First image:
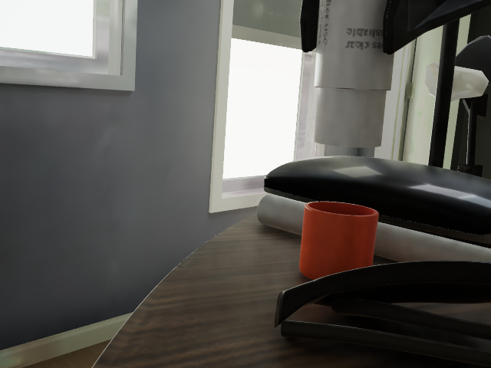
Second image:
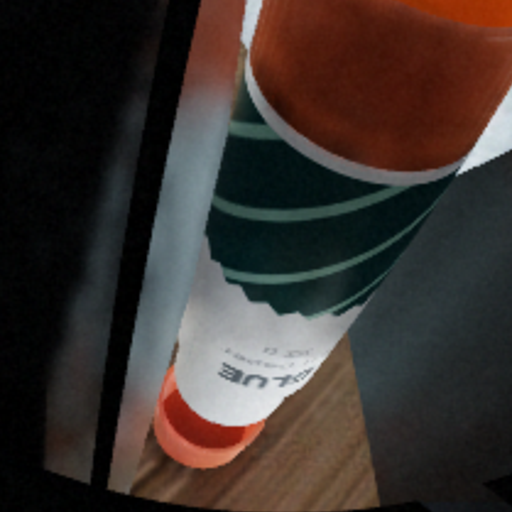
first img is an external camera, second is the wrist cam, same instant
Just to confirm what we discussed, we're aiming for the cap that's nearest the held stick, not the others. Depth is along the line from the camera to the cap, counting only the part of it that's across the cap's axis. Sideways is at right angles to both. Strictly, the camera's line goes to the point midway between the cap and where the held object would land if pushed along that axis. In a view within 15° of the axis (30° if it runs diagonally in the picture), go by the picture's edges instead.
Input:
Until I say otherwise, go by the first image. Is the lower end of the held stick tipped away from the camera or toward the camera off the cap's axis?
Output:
Away
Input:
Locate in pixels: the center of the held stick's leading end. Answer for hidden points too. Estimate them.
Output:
x=347, y=143
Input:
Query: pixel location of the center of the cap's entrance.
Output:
x=341, y=208
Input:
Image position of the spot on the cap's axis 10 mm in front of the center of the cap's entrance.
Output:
x=344, y=181
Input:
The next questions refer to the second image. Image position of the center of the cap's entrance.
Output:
x=213, y=401
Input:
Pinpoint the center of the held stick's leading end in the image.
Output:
x=231, y=372
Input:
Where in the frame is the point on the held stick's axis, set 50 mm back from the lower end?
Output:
x=295, y=242
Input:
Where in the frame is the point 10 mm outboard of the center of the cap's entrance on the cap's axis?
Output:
x=219, y=389
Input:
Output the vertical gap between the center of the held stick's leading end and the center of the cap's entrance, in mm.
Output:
23.6 mm
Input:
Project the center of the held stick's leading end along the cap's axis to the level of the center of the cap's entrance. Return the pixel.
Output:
x=215, y=401
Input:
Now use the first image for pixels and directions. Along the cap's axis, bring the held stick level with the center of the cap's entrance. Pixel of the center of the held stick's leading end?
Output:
x=340, y=208
